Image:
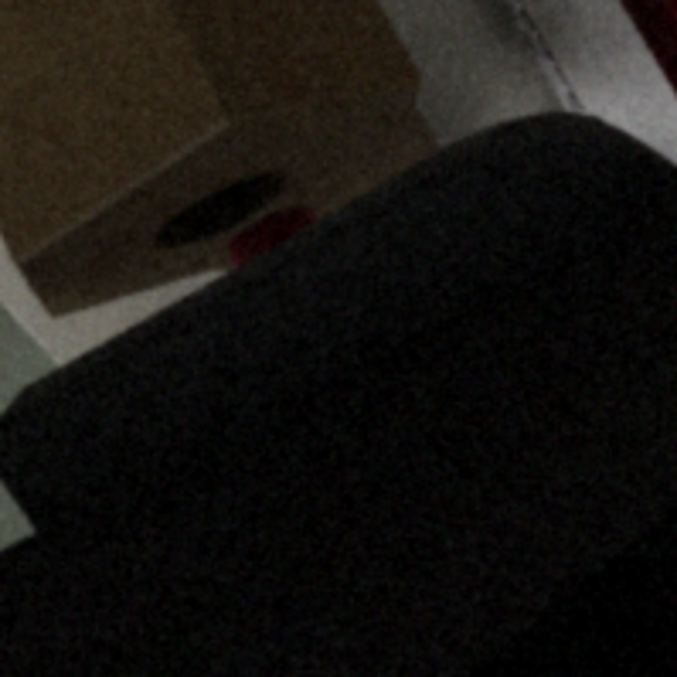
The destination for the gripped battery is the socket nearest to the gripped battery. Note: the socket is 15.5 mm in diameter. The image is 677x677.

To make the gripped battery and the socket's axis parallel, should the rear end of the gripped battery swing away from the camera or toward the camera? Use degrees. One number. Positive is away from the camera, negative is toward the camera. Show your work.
If it were straight, the gripped battery would be seen about 77° from end-on
It's seen about 73° from end-on
Its rear end leans 77 - 73 = 4° toward the camera, so its leading end points away from the camera
Final answer: 4

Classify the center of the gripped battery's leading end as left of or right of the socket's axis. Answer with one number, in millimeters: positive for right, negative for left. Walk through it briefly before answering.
Leading end at [268, 227], socket at [223, 210]
Gap along the axis ≈ 3.3 mm
Pushed straight in, it lands at [253, 199]
Its miss has a component of 31.8 px right
Scale that way ≈ 9.82 px/mm
Offset = 31.8 / 9.82 = 3.2 mm
Final answer: 3.2
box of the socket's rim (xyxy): [155, 171, 290, 247]
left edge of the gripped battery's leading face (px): [222, 250]
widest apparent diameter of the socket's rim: 151 px
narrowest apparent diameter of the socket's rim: 39 px
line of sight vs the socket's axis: 75°
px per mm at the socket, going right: 9.9
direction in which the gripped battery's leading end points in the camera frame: [-0.46, -0.82, 0.34]
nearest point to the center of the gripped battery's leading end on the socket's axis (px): [237, 238]
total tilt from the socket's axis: 4°
